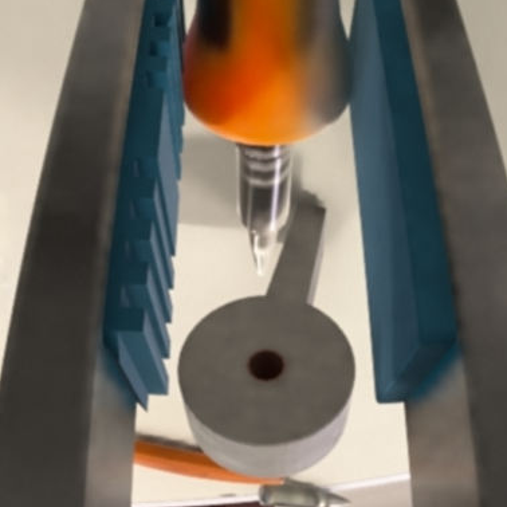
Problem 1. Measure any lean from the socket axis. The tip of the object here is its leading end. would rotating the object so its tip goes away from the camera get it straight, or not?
no
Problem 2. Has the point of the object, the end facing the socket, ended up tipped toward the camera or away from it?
Away from it
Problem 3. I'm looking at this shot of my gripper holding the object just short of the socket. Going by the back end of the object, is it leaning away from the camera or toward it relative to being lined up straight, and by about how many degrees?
Toward the camera, 4°
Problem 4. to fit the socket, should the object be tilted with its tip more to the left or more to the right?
right
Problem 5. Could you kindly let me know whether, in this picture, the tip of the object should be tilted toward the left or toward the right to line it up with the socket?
The tip should be tilted toward the right.
